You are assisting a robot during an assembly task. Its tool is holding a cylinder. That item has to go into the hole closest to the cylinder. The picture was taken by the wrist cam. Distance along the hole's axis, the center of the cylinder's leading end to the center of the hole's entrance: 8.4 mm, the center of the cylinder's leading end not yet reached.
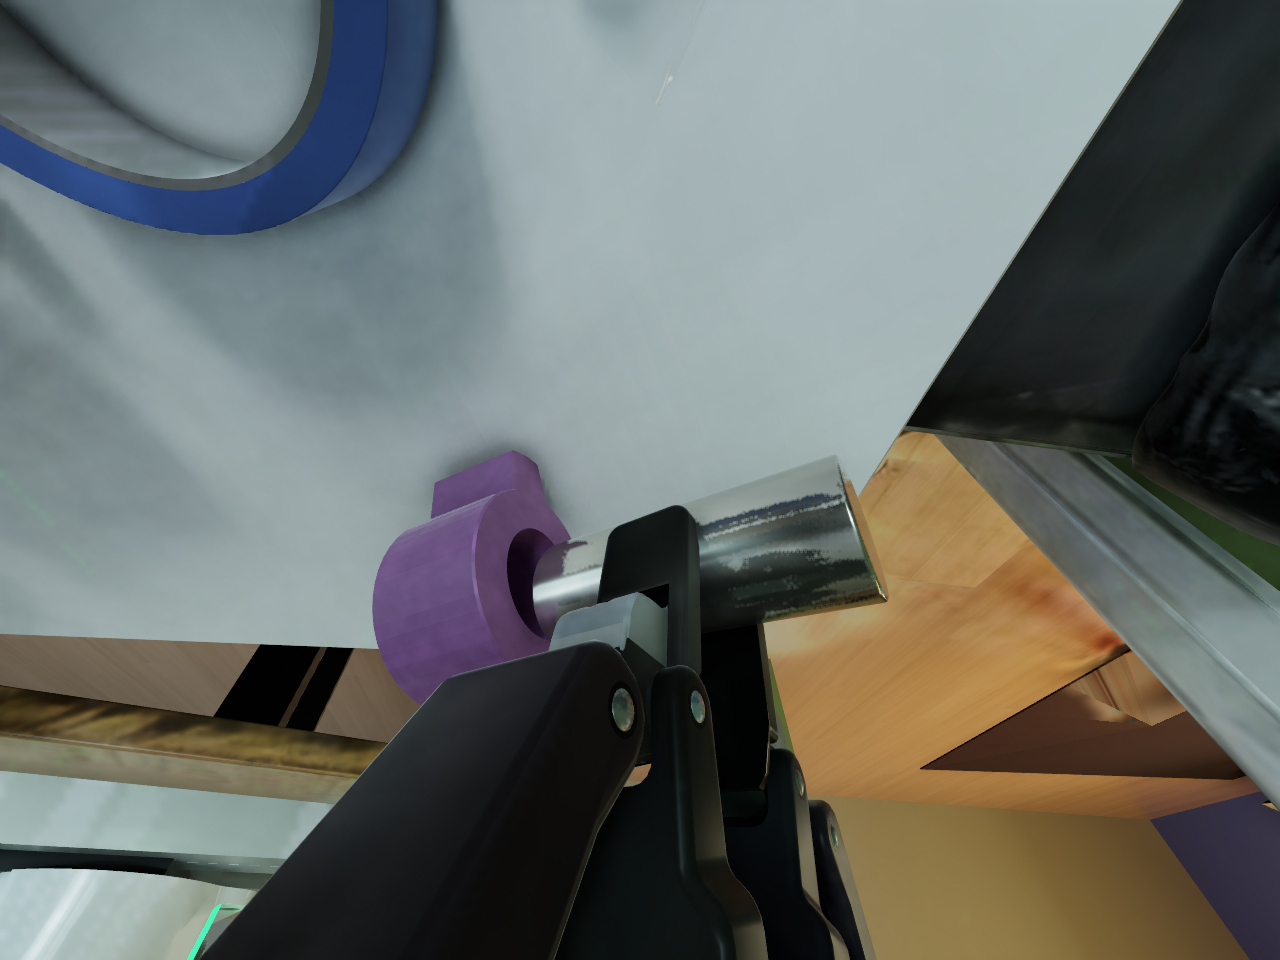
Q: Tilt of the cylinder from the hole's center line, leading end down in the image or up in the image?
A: up

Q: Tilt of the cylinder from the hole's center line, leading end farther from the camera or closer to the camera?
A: farther

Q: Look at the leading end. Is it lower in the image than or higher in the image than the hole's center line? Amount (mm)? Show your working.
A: Leading end at (570, 596), hole at (542, 581)
Gap along the axis ≈ 8.4 mm
Pushed straight in, it lands at (546, 604)
Its miss has a component of 22.5 px down in the image
Scale that way ≈ 3.35 px/mm
Offset = 22.5 / 3.35 = 6.7 mm
Answer: 6.7 mm lower
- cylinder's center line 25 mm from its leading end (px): (640, 579)
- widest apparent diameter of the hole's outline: 114 px
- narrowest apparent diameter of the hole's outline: 60 px
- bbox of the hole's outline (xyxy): [507, 528, 571, 639]
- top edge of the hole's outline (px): (528, 528)
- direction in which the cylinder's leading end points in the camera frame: [-0.83, 0.31, 0.46]
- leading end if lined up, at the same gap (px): (566, 574)
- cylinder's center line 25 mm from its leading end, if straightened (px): (647, 573)
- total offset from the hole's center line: 6.8 mm
